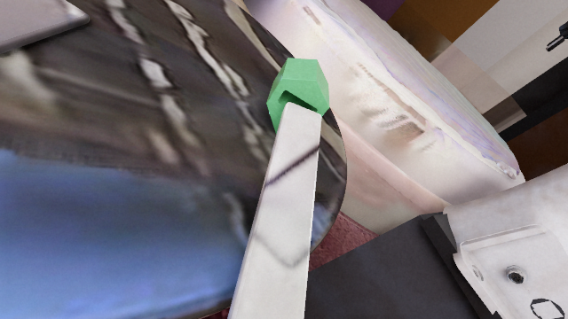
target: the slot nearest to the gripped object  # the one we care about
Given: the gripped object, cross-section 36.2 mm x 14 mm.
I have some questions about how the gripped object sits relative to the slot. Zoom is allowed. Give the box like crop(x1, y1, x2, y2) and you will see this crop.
crop(200, 60, 370, 230)
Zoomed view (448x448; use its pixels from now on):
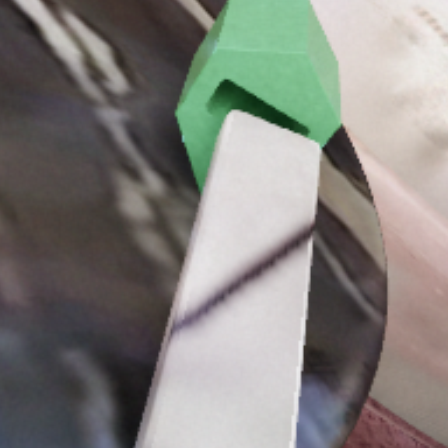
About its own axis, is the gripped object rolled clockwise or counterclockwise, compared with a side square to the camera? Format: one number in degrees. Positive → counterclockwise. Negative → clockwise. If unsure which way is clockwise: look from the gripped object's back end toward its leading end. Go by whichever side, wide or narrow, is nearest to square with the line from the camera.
-15
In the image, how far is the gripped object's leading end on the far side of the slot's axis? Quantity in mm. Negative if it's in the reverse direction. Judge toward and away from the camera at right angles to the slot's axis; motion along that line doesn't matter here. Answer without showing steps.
4.0
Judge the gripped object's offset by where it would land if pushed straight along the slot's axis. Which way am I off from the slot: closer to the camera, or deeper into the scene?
Deeper into the scene.
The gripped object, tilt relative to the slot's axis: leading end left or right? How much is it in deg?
2° right
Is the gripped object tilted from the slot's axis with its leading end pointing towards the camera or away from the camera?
Towards
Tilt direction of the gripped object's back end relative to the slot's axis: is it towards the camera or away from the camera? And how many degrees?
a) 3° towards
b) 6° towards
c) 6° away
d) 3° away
c
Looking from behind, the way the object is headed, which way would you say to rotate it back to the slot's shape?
Clockwise.
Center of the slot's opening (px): (257, 119)
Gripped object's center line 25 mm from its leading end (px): (262, 182)
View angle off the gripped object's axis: 37°
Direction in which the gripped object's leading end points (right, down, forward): [0.16, -0.73, 0.67]
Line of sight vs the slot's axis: 29°
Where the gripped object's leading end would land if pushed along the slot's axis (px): (270, 131)
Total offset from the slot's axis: 6.8 mm
